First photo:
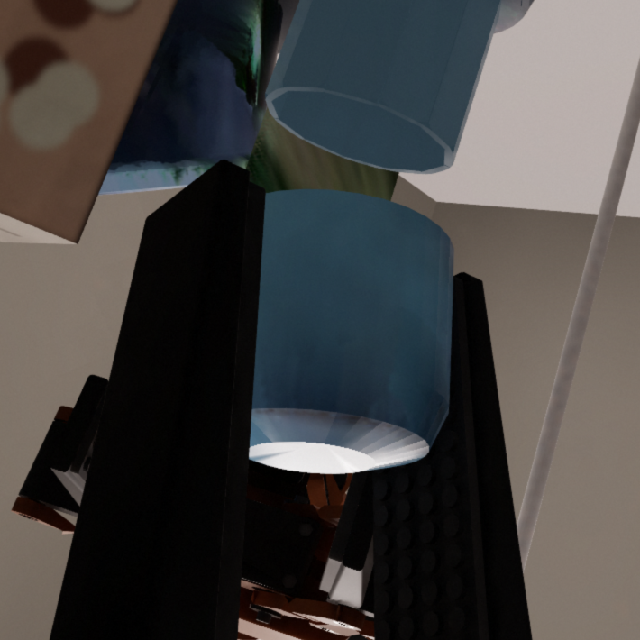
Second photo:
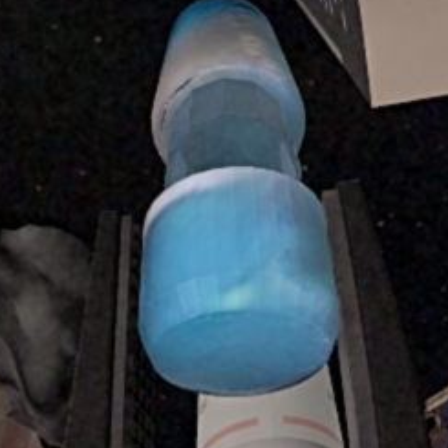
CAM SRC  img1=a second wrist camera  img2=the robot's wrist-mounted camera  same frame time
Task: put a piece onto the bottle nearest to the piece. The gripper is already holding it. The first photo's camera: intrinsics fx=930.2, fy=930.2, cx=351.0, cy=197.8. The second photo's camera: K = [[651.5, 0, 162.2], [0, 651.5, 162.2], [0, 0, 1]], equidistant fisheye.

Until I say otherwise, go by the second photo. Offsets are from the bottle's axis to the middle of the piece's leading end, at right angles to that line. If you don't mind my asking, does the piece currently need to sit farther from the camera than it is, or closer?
closer

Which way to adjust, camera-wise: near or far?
Near.

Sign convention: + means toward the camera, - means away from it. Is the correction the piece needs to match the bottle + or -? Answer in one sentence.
The correction is +.

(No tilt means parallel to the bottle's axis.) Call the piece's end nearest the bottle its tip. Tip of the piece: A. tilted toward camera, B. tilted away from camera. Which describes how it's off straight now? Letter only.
A

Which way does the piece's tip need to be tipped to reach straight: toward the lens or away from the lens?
Away from the lens, by 19°.
